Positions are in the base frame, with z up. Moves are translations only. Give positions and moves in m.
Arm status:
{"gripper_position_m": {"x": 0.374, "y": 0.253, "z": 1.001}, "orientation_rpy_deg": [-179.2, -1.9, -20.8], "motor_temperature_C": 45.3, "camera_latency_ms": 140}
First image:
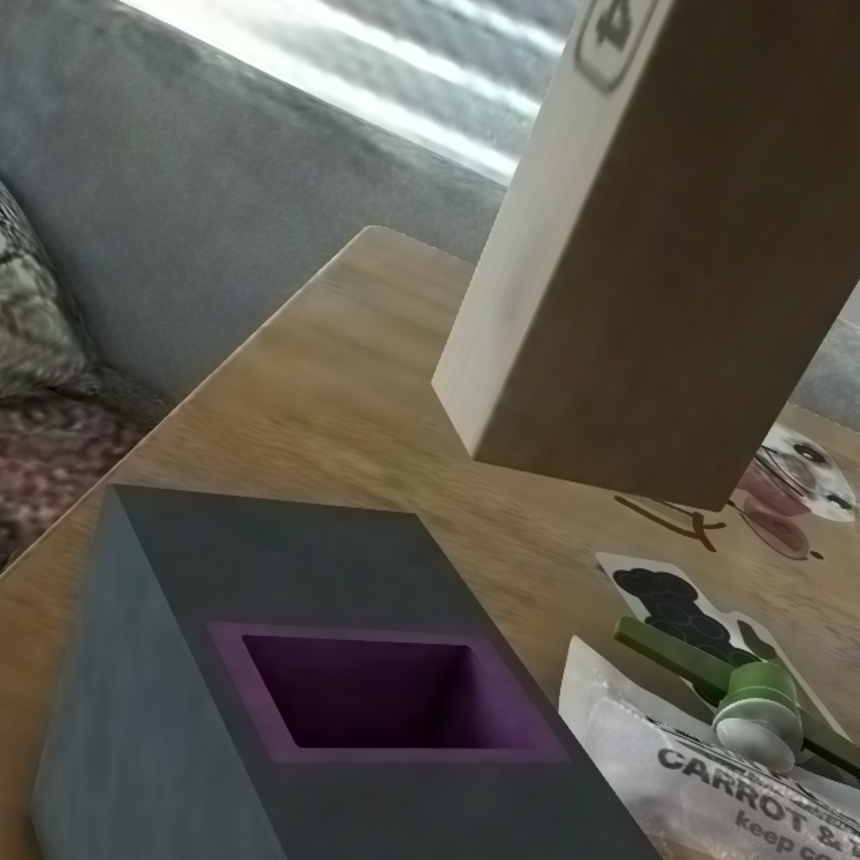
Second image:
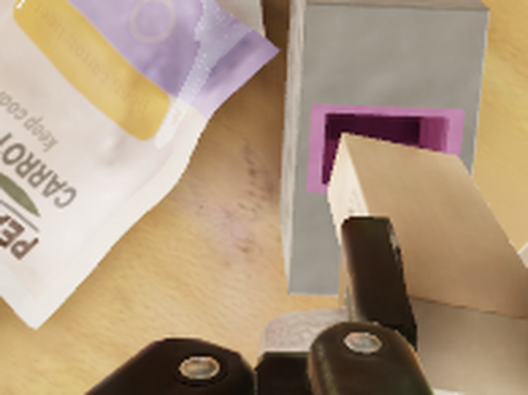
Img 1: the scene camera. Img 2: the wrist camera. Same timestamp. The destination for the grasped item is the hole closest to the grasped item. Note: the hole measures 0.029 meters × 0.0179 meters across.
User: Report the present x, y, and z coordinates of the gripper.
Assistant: {"x": 0.374, "y": 0.253, "z": 1.001}
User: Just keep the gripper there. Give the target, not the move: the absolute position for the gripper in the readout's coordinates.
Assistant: {"x": 0.374, "y": 0.253, "z": 1.001}
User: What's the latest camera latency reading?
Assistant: 140 ms
